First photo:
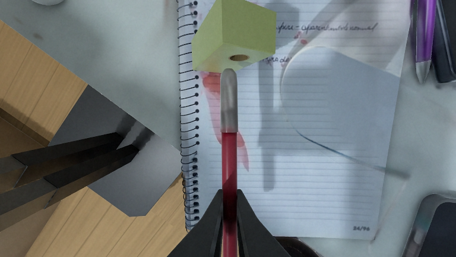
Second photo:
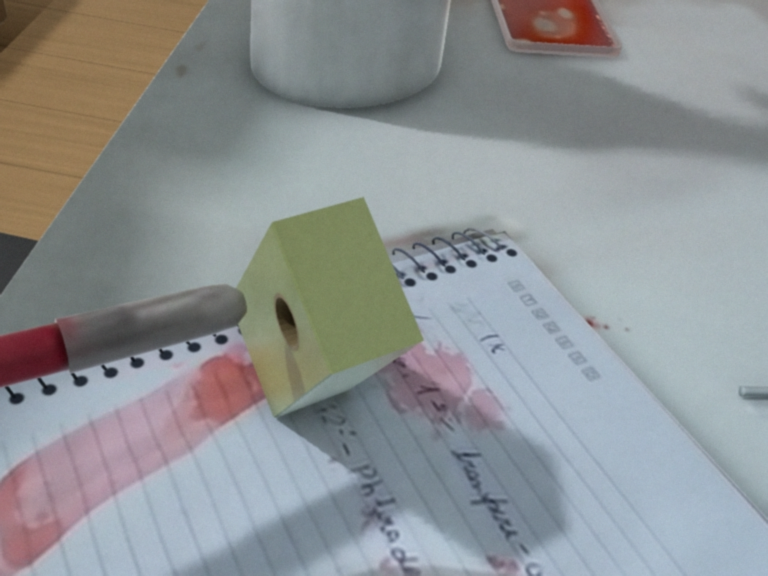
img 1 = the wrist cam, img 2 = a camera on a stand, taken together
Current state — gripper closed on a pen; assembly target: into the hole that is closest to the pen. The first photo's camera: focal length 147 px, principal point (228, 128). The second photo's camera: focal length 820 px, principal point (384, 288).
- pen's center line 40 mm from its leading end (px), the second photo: (65, 345)

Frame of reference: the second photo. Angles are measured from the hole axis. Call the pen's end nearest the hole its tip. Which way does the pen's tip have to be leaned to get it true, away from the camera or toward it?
Toward

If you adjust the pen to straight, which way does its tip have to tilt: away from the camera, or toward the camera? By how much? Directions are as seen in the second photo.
Toward the camera, 3 degrees
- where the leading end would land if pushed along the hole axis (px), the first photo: (228, 56)
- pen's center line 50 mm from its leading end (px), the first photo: (229, 145)
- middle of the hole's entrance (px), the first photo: (238, 58)
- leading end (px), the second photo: (244, 301)
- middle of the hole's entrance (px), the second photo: (286, 322)
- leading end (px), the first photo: (228, 68)
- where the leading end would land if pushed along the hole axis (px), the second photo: (274, 292)

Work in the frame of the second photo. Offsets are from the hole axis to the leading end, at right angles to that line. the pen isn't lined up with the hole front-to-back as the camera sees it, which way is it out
back, away from the camera

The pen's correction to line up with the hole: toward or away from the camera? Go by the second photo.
Toward
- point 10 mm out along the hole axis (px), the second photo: (246, 335)

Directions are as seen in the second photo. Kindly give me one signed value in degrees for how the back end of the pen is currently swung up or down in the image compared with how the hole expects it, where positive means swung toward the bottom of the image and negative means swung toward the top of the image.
-3°
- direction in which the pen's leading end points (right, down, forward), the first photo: [-0.01, -1.00, -0.06]

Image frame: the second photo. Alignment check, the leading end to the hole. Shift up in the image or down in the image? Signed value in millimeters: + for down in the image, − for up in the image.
7.6

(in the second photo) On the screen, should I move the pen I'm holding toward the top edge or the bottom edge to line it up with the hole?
bottom
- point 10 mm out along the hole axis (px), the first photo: (238, 73)

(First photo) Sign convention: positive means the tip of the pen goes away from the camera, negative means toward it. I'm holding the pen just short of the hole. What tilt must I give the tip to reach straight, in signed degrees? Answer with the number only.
-5

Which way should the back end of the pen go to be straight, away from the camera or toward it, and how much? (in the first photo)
Away from the camera, 5 degrees.

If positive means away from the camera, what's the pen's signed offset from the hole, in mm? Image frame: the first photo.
-3.9 mm

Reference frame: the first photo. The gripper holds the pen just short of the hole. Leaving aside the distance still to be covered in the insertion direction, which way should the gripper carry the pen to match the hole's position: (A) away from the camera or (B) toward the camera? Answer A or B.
A
